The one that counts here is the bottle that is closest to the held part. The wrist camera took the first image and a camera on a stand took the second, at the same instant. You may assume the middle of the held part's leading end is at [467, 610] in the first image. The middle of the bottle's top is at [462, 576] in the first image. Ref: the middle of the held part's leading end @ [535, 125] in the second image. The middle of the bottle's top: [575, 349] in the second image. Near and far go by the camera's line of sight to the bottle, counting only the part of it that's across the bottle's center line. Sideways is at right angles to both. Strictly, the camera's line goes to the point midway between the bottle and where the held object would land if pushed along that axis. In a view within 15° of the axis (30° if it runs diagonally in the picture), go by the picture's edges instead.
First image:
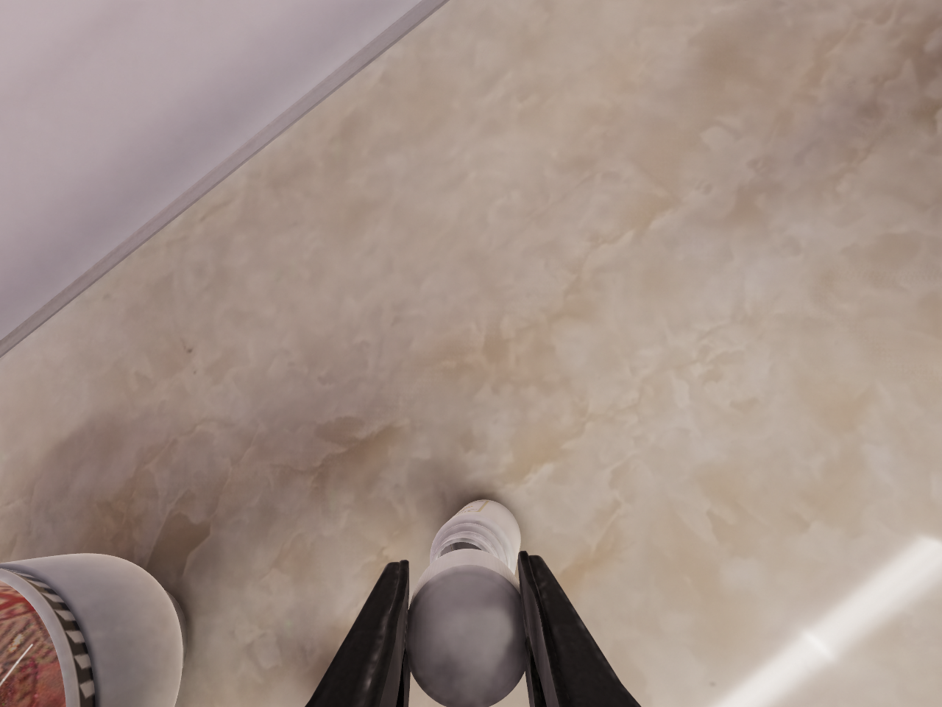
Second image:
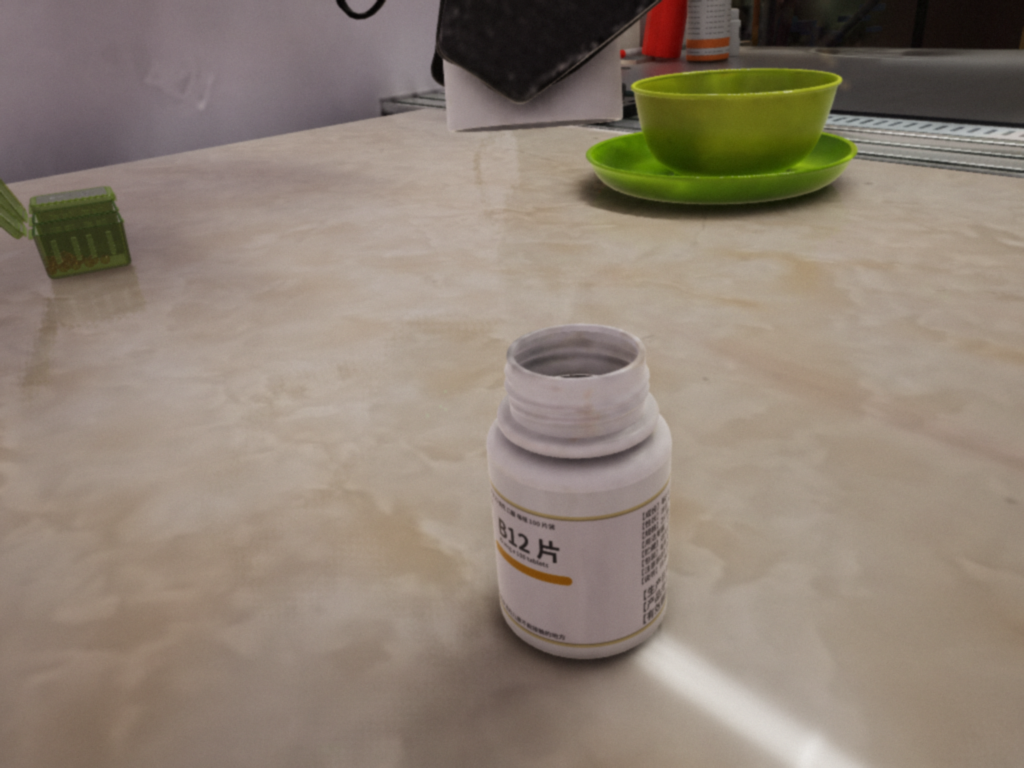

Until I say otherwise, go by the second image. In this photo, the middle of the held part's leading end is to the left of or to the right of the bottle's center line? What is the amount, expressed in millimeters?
left, 5 mm
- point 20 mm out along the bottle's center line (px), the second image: [572, 238]
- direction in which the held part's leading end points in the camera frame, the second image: [0.07, 0.96, 0.27]
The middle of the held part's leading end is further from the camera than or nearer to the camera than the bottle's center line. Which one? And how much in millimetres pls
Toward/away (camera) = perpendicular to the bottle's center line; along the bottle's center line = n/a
further, 8 mm
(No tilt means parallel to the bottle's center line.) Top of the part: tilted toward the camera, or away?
Away
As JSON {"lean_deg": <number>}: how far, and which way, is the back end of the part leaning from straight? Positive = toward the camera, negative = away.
{"lean_deg": -11}
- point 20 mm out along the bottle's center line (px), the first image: [449, 600]
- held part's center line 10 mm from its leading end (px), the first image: [468, 630]
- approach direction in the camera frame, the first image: [0.18, 0.21, 0.96]
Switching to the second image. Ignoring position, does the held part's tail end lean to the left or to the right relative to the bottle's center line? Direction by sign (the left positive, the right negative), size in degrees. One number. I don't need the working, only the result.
1
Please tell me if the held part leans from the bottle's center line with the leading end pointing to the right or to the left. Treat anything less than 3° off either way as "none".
none
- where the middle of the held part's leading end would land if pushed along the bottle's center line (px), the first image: [487, 563]
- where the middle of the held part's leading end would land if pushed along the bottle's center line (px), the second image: [544, 332]
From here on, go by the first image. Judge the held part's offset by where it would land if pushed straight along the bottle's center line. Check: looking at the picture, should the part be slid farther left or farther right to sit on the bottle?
Farther left
